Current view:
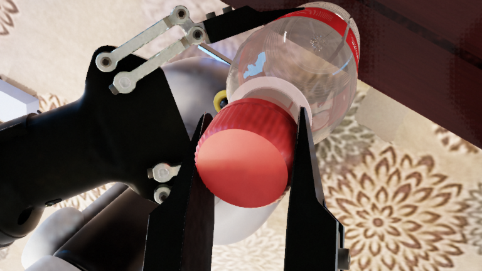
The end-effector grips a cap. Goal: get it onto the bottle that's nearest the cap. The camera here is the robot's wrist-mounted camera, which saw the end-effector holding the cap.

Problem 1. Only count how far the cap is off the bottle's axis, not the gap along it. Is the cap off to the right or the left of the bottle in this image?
The right
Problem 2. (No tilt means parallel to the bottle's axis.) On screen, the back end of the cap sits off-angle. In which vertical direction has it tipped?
Down
